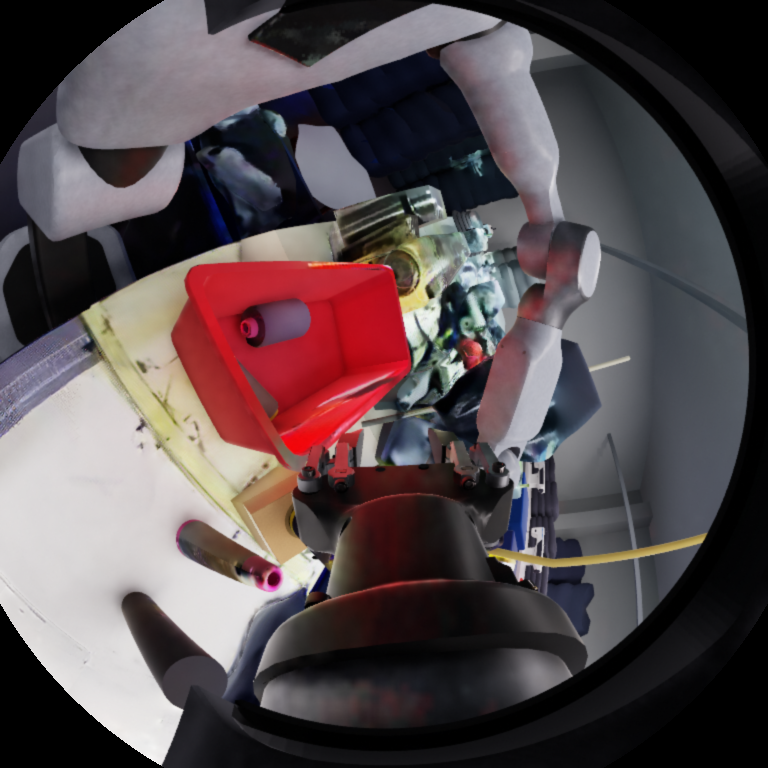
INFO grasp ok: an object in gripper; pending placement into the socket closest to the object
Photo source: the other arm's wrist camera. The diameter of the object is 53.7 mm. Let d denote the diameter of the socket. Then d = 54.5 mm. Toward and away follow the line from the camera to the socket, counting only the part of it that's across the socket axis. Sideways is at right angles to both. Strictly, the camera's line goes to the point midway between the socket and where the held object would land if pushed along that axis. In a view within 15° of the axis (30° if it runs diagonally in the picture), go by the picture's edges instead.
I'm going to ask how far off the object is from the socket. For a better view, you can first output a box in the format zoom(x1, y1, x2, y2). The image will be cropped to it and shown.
zoom(250, 470, 350, 570)
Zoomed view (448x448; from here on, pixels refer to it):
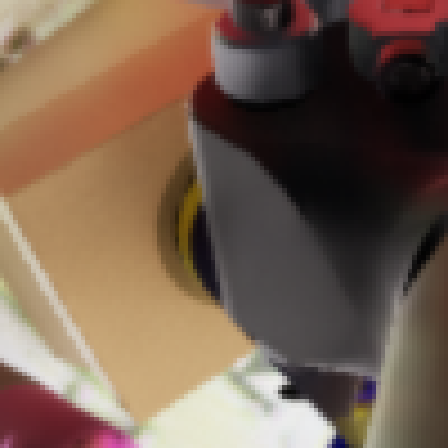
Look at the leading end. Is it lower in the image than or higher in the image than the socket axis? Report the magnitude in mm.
lower, 0.7 mm
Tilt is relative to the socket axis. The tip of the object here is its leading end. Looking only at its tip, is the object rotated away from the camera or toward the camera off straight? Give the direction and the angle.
Away from the camera, 10°
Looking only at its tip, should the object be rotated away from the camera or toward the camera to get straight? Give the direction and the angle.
Toward the camera, 10°
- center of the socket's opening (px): (255, 212)
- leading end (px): (265, 224)
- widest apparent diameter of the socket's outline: 177 px
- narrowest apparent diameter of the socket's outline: 142 px
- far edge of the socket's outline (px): (308, 256)
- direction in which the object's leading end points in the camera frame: [-0.56, 0.02, 0.82]
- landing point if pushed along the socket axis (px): (253, 214)
